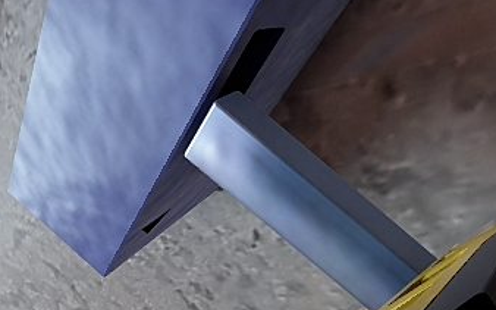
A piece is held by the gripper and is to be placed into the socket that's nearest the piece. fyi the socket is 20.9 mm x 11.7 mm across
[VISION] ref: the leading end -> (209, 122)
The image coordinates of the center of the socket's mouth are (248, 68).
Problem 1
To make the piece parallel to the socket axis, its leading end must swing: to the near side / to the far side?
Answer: Far side
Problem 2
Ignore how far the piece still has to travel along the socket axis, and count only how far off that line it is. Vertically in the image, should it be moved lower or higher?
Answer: Higher
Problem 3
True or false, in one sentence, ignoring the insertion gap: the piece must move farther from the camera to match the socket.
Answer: False, it must not move farther from the camera.
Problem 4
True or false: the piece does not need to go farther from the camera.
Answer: True
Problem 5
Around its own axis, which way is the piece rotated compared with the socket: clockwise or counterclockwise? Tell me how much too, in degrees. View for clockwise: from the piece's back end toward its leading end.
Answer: Counterclockwise, 1.0°
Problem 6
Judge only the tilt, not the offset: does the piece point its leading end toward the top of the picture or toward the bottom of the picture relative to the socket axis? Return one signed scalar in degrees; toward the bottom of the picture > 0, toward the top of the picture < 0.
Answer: 1.2
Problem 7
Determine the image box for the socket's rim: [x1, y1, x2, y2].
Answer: [208, 26, 287, 111]
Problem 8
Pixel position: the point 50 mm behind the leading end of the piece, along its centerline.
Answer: (391, 274)
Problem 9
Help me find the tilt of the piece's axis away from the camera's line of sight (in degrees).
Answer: 73.7°
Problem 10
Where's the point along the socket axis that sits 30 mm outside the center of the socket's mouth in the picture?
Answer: (356, 164)
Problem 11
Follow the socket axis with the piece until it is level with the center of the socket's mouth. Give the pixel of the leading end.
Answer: (205, 118)
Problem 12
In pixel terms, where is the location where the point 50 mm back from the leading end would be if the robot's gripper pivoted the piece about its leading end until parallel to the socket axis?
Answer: (390, 281)
